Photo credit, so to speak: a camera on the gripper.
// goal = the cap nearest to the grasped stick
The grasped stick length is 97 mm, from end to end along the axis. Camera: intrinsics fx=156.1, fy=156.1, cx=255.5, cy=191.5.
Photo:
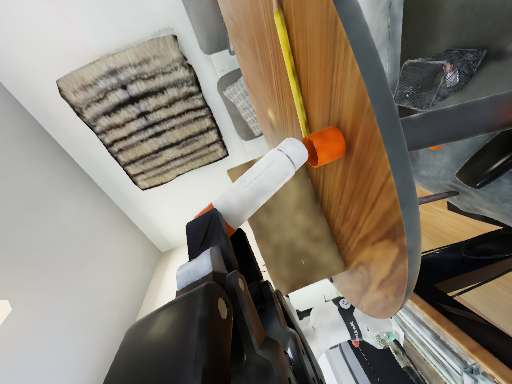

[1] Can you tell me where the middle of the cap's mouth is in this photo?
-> (310, 152)
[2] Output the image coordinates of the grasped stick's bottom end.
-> (297, 148)
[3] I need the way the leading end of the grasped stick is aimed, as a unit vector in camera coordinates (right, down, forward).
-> [0.71, -0.68, 0.16]
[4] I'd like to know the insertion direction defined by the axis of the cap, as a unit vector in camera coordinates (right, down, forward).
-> [0.93, -0.38, -0.01]
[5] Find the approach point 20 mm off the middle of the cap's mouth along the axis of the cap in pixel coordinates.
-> (287, 161)
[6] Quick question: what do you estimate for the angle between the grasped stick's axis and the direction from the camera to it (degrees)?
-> 60°
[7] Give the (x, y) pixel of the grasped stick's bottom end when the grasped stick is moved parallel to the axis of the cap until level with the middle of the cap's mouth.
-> (307, 144)
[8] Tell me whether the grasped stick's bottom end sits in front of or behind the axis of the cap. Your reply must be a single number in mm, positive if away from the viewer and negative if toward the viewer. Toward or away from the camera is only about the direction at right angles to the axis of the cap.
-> -1
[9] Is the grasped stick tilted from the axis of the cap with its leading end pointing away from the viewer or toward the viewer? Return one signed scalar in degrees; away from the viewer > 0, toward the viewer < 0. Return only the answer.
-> 13
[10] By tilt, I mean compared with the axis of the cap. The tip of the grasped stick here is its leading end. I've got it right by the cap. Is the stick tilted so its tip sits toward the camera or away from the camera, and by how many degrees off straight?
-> Tip away from the camera, 13°
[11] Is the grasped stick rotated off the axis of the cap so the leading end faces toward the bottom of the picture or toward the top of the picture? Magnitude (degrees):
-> up, 20°
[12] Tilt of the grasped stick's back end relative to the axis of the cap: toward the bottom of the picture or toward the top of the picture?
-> down
